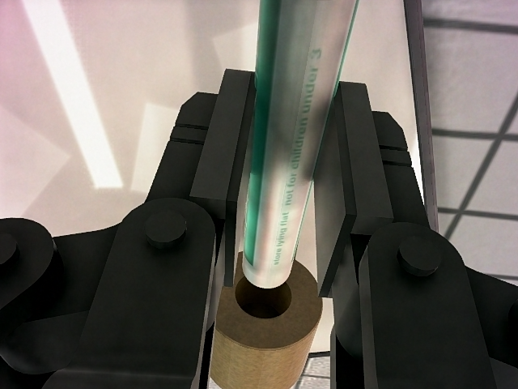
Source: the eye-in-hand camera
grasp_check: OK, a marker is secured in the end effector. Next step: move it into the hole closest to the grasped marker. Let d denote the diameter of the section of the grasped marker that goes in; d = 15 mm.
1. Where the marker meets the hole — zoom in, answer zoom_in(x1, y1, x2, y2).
zoom_in(110, 90, 370, 350)
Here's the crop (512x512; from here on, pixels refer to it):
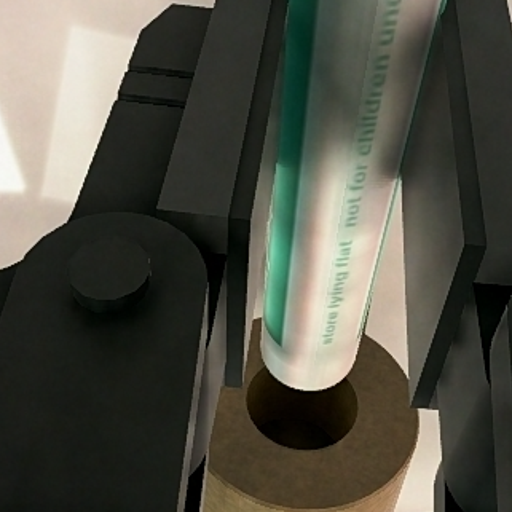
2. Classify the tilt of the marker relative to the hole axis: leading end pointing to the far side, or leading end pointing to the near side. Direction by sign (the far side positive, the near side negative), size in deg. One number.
10
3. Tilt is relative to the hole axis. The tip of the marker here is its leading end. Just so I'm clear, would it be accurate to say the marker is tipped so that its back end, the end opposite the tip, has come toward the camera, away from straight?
Yes
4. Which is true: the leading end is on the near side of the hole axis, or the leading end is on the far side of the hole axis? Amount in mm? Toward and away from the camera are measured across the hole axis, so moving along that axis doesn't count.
Near side, 0.3 mm
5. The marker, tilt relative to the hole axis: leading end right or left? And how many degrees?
0 deg
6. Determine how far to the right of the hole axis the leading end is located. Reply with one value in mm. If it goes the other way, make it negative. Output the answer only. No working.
-0.5
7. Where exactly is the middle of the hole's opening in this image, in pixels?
(302, 401)
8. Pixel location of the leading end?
(307, 350)
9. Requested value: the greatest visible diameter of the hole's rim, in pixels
113 px
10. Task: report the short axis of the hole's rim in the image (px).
92 px
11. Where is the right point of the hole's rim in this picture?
(357, 411)
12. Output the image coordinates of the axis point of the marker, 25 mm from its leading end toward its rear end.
(322, 258)
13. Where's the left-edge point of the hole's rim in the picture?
(247, 391)
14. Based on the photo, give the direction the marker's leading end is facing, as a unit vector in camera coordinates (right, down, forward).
[-0.07, 0.63, 0.77]
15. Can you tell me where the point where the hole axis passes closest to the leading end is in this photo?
(311, 349)
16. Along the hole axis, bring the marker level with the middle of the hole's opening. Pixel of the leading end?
(299, 402)
